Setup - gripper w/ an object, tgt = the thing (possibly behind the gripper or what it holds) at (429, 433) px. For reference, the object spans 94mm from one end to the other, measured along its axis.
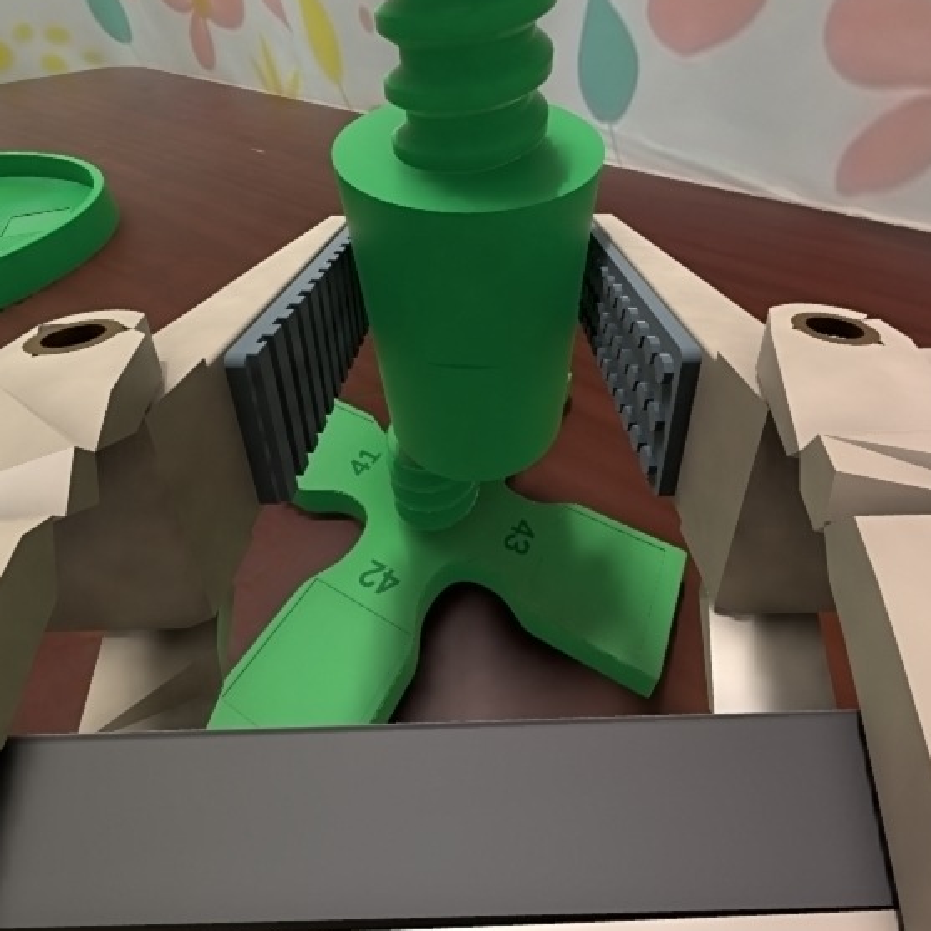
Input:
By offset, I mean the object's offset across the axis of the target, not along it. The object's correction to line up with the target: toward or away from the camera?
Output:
Toward
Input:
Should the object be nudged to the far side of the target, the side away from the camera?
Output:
No
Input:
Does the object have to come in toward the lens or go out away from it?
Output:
in
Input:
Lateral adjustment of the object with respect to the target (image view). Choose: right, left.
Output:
Left
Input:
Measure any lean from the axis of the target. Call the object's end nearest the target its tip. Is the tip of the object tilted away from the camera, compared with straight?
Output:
Yes
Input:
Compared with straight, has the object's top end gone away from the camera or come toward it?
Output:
Toward
